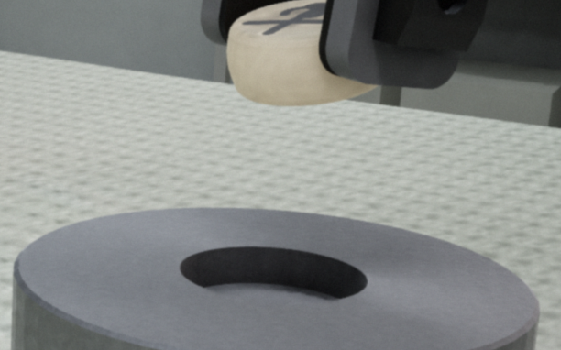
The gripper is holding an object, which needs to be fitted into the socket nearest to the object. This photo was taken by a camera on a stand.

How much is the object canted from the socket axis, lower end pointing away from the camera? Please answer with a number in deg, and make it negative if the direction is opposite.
+8
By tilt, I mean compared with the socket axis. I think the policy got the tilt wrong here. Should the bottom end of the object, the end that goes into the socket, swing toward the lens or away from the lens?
toward
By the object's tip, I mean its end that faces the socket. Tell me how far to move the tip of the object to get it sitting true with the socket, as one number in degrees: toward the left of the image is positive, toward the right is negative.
10°
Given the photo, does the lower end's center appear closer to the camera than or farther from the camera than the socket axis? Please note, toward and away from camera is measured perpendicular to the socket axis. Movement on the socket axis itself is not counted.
farther
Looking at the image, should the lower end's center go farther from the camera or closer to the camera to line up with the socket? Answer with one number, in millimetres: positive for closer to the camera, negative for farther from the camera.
+2.9
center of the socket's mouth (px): [273, 273]
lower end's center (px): [311, 83]
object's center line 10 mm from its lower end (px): [306, 21]
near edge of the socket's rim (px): [270, 301]
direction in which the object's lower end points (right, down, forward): [0.14, 0.91, 0.39]
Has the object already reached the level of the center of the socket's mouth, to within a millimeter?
no
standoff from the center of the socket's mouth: 30.3 mm
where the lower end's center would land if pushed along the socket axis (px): [295, 269]
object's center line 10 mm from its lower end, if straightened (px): [317, 19]
